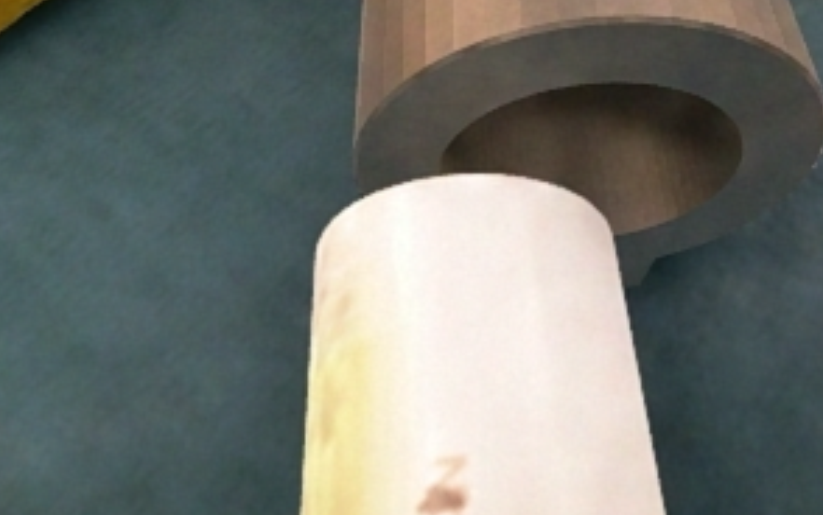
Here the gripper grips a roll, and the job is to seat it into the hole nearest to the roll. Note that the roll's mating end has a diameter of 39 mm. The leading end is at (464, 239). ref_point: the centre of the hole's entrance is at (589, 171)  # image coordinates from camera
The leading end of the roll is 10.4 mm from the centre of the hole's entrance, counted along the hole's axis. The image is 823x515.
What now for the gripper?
Move the roll 17.9 mm right and 3.2 mm to the far side. Then guide it straight in.
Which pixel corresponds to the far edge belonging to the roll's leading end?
(477, 295)
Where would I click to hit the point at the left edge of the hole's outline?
(438, 184)
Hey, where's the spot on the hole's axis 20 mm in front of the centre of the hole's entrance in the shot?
(609, 310)
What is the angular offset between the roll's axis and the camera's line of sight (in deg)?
64.8°
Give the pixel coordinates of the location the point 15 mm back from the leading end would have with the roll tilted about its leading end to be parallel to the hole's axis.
(468, 356)
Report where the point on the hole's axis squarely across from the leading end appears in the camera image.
(599, 239)
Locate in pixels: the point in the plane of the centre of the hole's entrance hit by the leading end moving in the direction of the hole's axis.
(462, 170)
